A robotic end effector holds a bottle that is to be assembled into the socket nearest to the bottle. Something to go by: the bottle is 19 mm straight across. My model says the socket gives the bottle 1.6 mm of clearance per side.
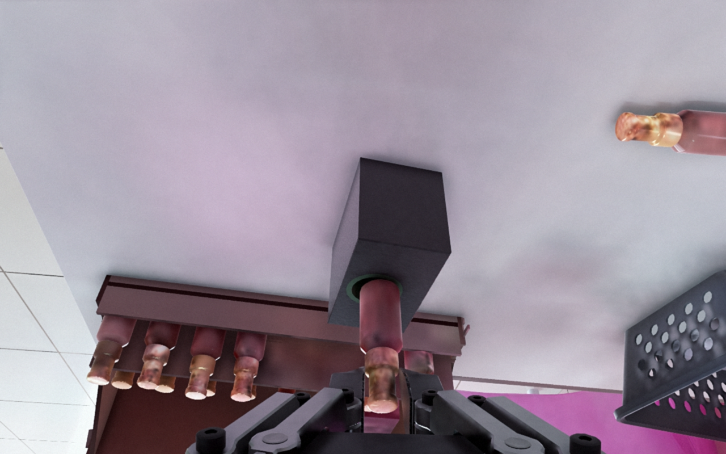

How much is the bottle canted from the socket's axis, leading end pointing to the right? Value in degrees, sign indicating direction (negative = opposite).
-1.2
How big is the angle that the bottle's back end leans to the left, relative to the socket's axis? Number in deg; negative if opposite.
-1.2
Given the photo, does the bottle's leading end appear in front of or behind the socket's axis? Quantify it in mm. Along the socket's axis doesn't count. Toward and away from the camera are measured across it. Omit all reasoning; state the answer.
3.8 mm in front
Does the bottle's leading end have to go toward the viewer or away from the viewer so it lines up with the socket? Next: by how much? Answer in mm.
3.8 mm away
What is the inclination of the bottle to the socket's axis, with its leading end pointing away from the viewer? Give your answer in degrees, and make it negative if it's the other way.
1.5
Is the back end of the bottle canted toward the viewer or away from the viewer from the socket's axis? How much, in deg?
1.5° toward
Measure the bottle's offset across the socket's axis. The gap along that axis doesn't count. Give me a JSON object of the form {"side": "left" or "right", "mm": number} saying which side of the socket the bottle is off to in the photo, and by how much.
{"side": "right", "mm": 2.6}
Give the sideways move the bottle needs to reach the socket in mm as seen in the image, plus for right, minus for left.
-2.6 mm
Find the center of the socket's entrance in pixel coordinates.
(374, 290)
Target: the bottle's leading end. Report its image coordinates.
(379, 289)
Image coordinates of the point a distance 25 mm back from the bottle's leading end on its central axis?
(381, 335)
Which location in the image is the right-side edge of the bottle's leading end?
(399, 289)
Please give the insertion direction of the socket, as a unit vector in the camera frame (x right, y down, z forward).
[0.02, -0.76, 0.65]
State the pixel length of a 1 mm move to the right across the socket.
2.1
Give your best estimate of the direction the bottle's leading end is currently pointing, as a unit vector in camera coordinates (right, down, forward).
[-0.01, -0.74, 0.67]
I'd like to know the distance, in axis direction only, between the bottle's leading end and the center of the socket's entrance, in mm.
1.9
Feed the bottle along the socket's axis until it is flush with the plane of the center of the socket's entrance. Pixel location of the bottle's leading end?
(379, 286)
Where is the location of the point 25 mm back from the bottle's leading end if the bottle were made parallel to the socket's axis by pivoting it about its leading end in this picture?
(380, 336)
